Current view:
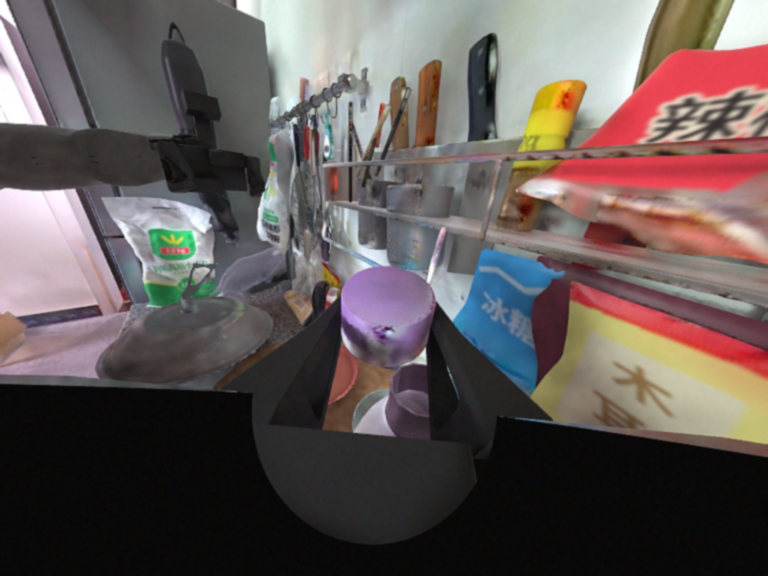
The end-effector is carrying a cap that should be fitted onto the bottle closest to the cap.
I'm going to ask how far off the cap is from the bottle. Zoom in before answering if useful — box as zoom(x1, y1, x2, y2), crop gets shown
zoom(210, 250, 490, 530)
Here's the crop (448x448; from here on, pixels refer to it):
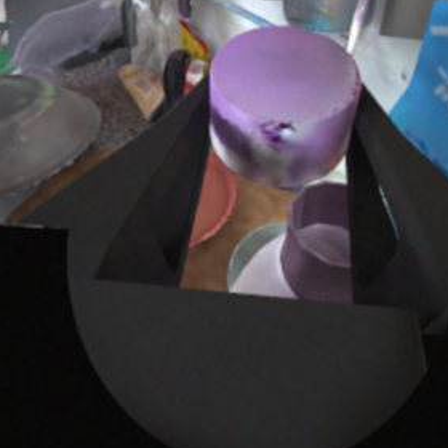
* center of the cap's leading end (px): [280, 125]
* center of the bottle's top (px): [340, 219]
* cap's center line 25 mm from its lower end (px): [285, 72]
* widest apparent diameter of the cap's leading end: 139 px
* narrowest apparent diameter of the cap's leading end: 108 px
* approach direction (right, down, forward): [-0.08, 0.91, 0.41]
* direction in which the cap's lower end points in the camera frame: [-0.07, 0.77, 0.63]
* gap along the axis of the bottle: 40.6 mm
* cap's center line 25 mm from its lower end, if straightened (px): [286, 61]
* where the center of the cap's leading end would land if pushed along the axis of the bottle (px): [271, 210]
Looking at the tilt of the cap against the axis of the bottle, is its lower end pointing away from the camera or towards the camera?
away
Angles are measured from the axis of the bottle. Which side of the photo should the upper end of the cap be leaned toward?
The left.
